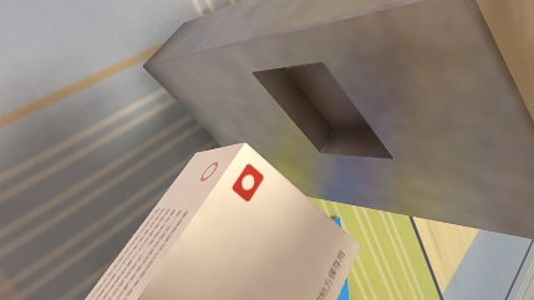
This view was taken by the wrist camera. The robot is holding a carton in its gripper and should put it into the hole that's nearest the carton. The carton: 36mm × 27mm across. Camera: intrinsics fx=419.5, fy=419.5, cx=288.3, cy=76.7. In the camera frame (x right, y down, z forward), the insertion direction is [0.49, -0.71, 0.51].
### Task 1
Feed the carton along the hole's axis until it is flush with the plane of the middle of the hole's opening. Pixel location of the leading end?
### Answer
[326, 107]

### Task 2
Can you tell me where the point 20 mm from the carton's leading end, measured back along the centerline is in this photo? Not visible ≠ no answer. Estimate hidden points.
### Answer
[225, 276]

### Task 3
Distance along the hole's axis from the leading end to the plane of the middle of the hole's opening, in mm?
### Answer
28 mm

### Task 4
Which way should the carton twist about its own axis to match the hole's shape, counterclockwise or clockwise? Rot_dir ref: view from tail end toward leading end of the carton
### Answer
clockwise

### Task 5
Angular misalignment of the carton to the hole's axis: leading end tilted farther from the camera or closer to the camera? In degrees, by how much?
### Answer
farther, 1°

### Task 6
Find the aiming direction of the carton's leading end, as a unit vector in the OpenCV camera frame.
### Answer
[0.49, -0.70, 0.52]

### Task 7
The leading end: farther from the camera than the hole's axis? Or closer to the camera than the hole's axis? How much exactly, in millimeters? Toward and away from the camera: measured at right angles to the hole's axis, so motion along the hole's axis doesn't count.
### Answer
closer, 5 mm

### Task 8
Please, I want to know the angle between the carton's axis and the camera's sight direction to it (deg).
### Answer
73°

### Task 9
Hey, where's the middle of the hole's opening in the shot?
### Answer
[321, 114]
